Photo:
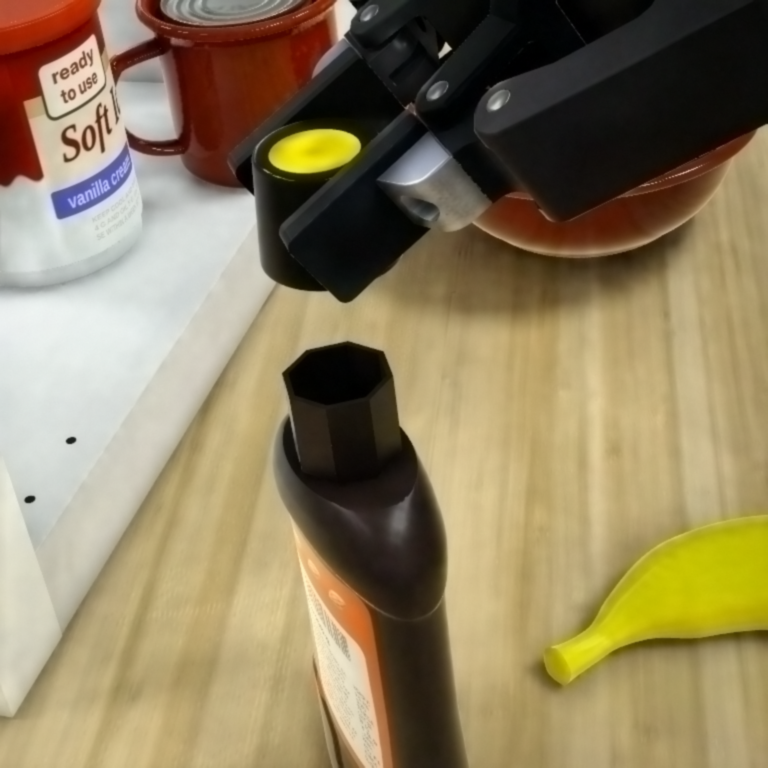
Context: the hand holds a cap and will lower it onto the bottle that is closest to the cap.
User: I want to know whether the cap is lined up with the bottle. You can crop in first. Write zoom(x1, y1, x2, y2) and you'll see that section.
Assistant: zoom(90, 90, 530, 530)
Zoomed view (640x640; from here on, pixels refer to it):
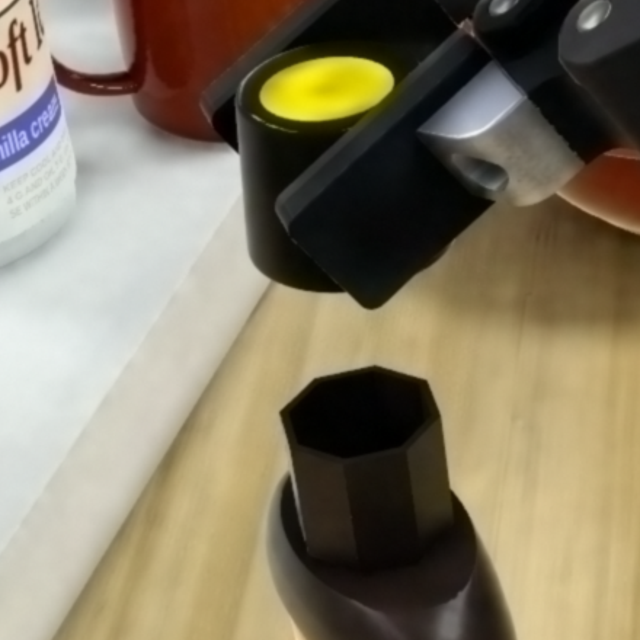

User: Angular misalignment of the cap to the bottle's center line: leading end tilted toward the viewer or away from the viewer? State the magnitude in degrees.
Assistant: 1° toward

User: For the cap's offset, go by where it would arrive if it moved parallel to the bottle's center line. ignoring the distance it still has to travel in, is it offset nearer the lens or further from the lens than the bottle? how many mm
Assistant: further from the lens, 1 mm

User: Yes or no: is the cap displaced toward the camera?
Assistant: No
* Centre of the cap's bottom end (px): (352, 236)
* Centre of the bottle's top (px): (359, 413)
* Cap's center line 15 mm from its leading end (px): (340, 149)
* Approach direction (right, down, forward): [0.10, 0.80, 0.60]
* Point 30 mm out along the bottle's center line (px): (335, 255)
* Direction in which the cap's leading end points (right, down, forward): [0.10, 0.80, 0.59]
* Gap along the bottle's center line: 3.2 cm
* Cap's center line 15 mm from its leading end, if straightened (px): (340, 150)
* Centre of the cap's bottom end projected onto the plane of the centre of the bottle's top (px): (377, 406)
